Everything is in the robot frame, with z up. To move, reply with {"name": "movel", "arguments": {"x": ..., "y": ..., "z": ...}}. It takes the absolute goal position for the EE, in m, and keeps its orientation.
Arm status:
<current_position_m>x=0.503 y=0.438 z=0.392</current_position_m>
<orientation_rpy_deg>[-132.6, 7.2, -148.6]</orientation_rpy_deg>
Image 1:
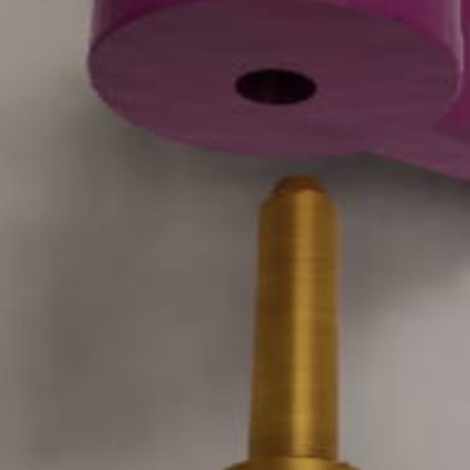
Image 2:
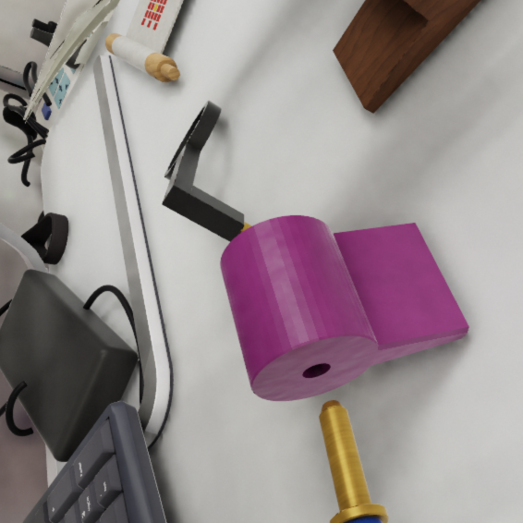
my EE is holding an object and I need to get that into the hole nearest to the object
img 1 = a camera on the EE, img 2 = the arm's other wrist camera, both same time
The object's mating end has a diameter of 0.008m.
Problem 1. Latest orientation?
[-132.6, 7.2, -148.6]
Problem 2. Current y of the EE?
0.438
